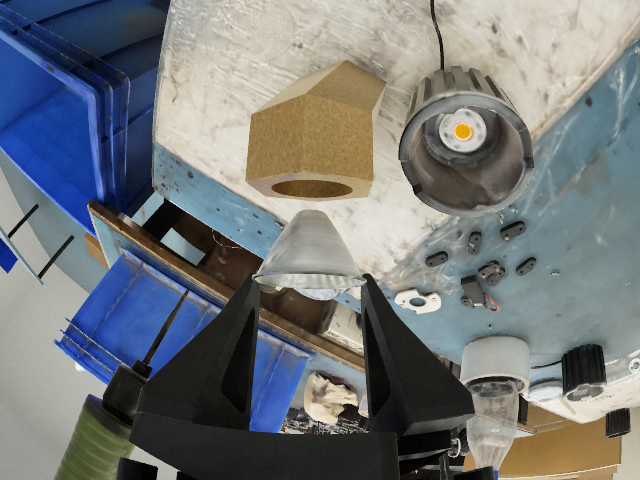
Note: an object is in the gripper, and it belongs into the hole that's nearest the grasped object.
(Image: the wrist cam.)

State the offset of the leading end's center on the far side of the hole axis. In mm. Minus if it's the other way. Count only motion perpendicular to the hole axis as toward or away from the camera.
1.6
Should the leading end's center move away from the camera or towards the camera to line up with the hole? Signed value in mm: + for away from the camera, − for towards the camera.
-1.6
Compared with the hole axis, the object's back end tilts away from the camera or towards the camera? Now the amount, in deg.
12° towards
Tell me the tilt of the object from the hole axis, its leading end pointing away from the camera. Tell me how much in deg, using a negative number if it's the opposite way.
12
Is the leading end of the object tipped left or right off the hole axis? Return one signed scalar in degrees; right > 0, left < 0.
1
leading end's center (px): (311, 214)
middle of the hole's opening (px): (312, 189)
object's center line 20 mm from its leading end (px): (310, 257)
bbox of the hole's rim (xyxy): [271, 179, 352, 197]
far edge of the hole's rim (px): (311, 197)
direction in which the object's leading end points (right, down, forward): [0.03, -0.96, 0.27]
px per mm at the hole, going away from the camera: 0.5
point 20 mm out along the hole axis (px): (310, 233)
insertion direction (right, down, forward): [0.03, -1.00, 0.05]
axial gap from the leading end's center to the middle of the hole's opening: 11.3 mm
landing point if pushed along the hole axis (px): (312, 190)
